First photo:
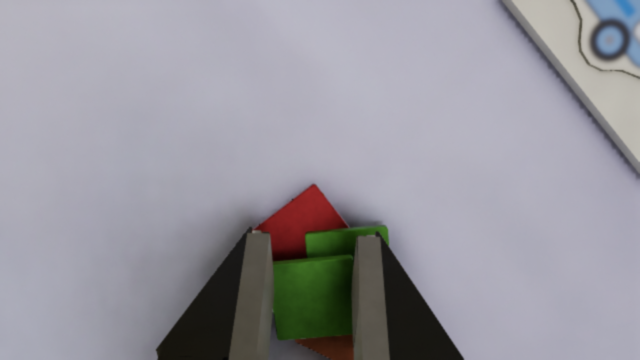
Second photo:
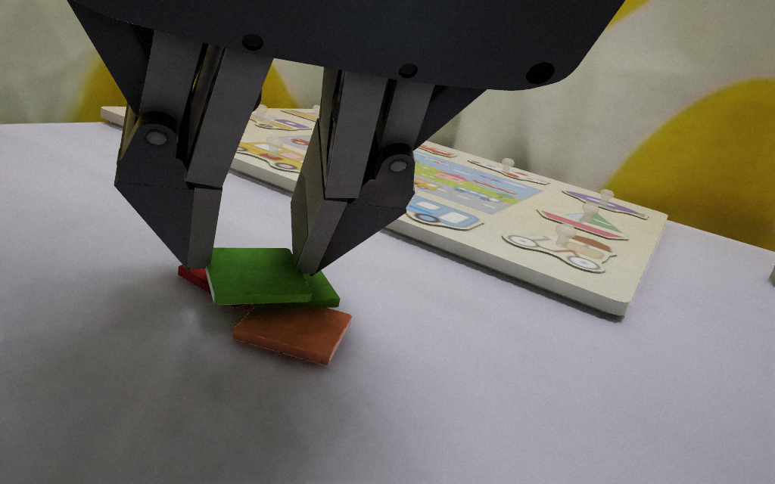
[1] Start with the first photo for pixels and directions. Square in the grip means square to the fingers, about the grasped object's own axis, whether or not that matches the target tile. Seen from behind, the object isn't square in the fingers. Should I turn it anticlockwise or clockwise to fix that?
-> clockwise
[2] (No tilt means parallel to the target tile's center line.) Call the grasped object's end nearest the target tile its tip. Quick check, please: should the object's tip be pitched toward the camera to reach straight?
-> No
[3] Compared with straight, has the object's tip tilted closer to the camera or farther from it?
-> Closer to the camera.
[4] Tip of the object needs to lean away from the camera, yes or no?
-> Yes
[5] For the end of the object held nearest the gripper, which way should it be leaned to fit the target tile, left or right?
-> right
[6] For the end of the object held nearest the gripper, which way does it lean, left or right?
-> left
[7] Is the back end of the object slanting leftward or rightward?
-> It slants leftward.
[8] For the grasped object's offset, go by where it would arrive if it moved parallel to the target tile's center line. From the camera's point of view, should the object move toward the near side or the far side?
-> Toward the near side.
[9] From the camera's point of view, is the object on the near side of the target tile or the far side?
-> The far side.
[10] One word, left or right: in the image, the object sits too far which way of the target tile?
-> left
